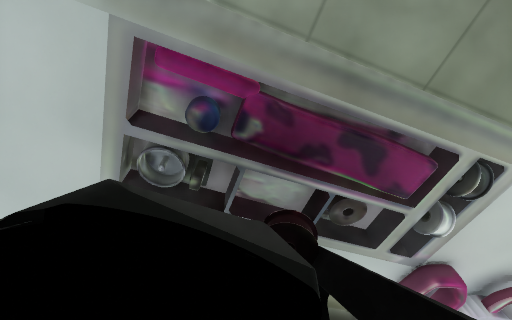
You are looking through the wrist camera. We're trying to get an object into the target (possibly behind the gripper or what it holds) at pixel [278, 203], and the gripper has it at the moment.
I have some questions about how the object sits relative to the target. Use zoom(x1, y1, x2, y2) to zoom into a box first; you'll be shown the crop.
zoom(160, 10, 400, 250)
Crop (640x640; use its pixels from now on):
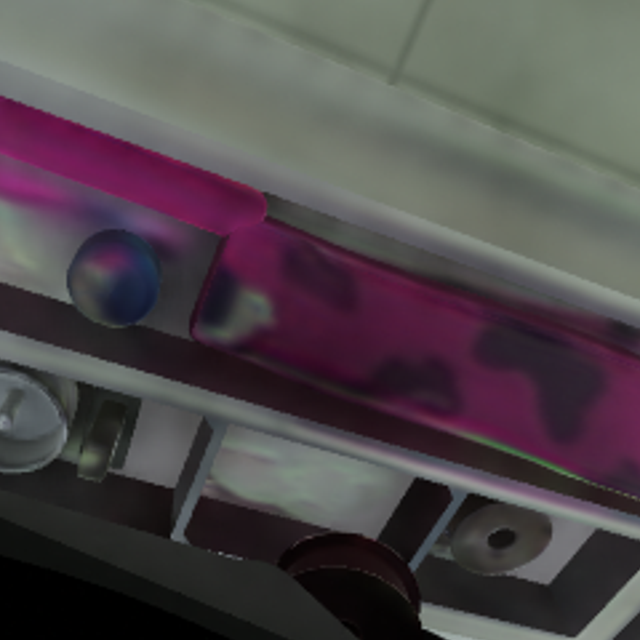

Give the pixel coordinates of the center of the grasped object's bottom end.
(342,597)

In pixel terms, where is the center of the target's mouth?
(316,516)

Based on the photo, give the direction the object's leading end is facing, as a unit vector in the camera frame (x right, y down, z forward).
[0.17, -0.35, 0.92]

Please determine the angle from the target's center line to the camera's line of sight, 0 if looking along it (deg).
43.0 deg

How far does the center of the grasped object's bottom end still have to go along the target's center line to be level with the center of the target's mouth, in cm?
3.1 cm

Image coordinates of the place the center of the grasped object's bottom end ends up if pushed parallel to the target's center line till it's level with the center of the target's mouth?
(318,458)

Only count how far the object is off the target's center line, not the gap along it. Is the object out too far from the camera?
No

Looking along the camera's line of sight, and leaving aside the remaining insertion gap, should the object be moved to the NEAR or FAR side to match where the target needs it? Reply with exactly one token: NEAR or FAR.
FAR

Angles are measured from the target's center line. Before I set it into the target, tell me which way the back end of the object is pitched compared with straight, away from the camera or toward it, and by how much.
Toward the camera by 13.7°

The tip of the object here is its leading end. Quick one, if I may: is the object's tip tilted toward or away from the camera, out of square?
Away

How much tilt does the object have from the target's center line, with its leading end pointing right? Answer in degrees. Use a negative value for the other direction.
9.5

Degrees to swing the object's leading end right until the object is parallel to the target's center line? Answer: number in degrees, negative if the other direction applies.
-9.5

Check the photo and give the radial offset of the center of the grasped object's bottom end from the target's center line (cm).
1.4 cm
